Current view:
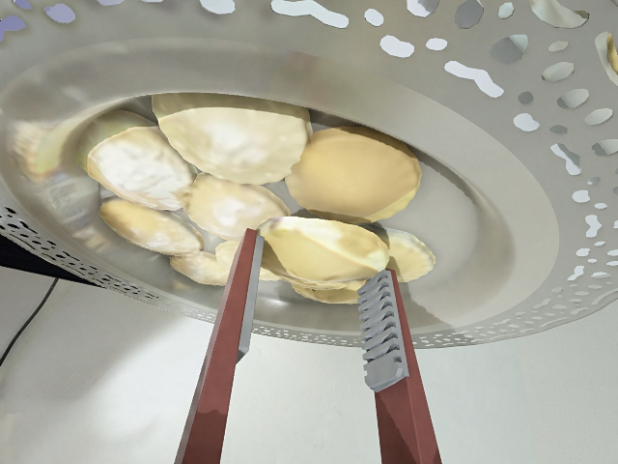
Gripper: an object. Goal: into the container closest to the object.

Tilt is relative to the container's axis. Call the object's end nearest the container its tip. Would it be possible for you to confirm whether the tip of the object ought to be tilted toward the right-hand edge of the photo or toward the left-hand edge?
It ought to be tilted toward the right-hand edge.
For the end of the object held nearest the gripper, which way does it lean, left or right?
right
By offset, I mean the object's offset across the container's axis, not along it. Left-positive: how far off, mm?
-18.1 mm
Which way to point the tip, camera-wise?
Toward the camera.
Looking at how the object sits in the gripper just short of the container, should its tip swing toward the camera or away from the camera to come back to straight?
Its tip should swing 1.6° toward the camera.
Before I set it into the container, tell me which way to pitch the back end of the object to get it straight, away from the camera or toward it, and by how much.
Away from the camera by 1.6°
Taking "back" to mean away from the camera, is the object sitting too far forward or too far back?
too far forward
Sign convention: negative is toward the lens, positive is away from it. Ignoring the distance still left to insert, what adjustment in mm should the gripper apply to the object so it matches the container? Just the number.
43.6
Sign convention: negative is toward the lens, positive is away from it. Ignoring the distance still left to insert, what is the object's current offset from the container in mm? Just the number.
-43.6
